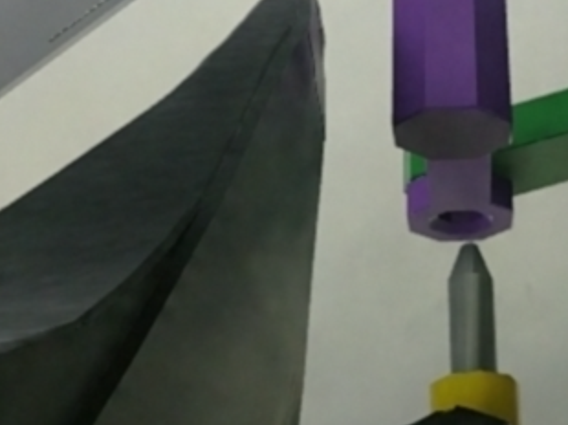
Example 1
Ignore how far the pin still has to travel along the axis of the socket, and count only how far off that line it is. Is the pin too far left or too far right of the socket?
right
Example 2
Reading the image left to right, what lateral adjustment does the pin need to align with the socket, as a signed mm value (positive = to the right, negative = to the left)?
-1.3 mm
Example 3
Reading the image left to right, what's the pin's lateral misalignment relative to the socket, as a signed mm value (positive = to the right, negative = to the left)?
+1.3 mm
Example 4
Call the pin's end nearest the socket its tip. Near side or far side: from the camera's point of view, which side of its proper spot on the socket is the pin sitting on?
Near side
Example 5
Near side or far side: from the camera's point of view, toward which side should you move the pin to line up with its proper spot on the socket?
Far side
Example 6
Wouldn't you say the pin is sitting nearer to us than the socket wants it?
Yes
